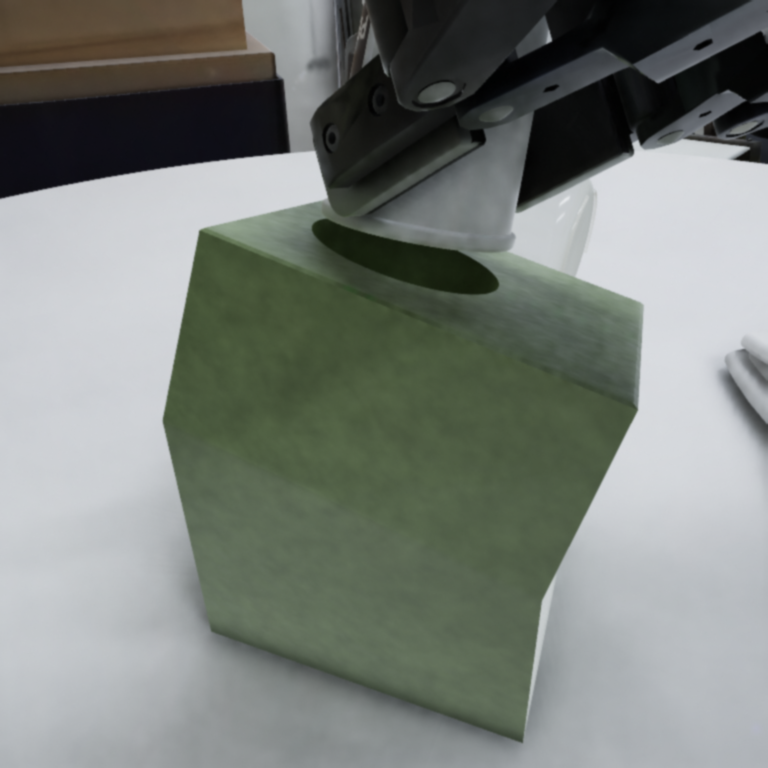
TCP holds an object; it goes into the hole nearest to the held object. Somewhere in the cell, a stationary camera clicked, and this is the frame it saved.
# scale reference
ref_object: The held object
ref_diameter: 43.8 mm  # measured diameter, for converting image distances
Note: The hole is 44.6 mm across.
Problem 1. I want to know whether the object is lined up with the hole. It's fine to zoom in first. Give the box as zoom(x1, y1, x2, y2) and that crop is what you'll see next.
zoom(240, 40, 560, 360)
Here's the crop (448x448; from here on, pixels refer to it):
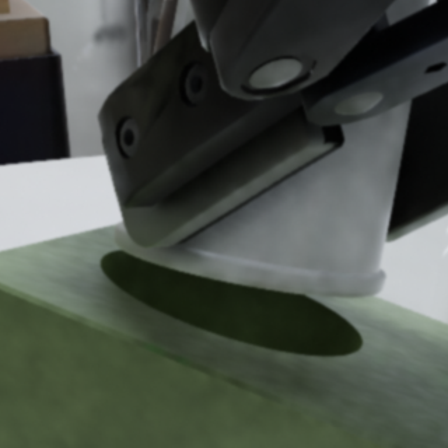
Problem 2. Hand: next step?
Tilt the object's rear end 6° to the right and 5° nearer to the camera, pivoting on its leading end. Move the object 0.6 mm to the left. Then push it straight in.
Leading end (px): [246, 269]
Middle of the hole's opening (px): [233, 299]
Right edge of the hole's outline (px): [362, 341]
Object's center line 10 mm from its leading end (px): [259, 206]
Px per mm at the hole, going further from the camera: 1.5
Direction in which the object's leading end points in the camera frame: [-0.19, 0.92, 0.33]
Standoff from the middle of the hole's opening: 5.3 mm
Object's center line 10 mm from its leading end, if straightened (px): [266, 209]
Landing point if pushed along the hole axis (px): [236, 300]
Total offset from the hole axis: 0.6 mm
